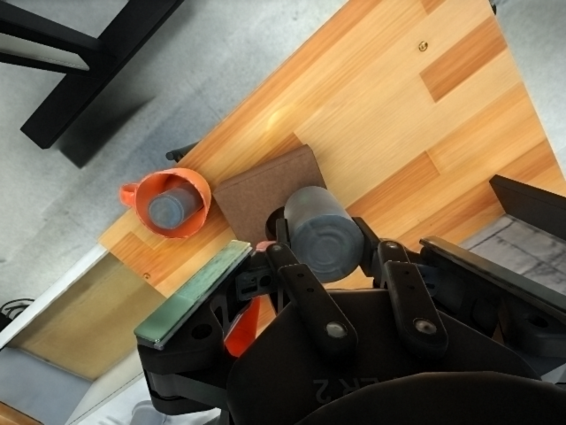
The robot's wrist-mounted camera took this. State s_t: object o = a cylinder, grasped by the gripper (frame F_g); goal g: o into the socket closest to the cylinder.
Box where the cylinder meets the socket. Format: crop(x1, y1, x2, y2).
crop(240, 110, 420, 290)
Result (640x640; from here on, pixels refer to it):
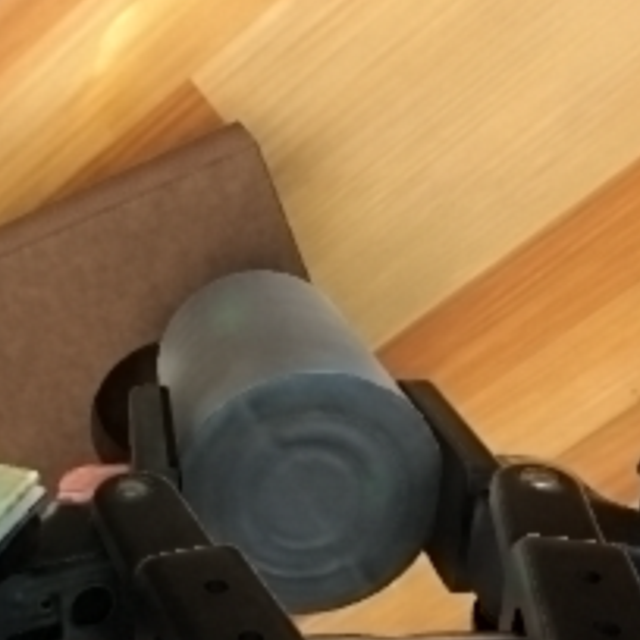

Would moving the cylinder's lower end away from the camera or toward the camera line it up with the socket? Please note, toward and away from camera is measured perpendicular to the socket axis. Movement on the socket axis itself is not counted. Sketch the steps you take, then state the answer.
Leading end at x=254, y=364, socket at x=183, y=424
Gap along the axis ≈ 12.3 mm
Pushed straight in, it lands at x=248, y=345
Its miss has a component of 63.7 px toward the camera
Scale that way ≈ 3.86 px/mm
Offset = 63.7 / 3.86 = 16.5 mm
So: away

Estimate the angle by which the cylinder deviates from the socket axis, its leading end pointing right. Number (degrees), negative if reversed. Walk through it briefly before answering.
Leading end at x=254, y=364
50 mm back along its center line: x=295, y=467
If it were straight, that would be at x=291, y=472
The difference has a component of 5.5 px right
At about 5.9 px/mm, that's 5.5 / 5.9 = 0.9 mm
Its tail end leans asin(0.9 / 50) = 1° that way, so its leading end points left
So: -1

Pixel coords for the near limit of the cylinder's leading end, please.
x=236, y=272

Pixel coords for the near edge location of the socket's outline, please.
x=163, y=339

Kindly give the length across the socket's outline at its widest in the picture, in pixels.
185 px

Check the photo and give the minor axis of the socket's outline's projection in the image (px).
166 px

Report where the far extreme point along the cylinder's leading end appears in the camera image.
x=271, y=450

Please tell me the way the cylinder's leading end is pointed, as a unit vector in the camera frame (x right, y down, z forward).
[-0.04, -0.35, 0.94]
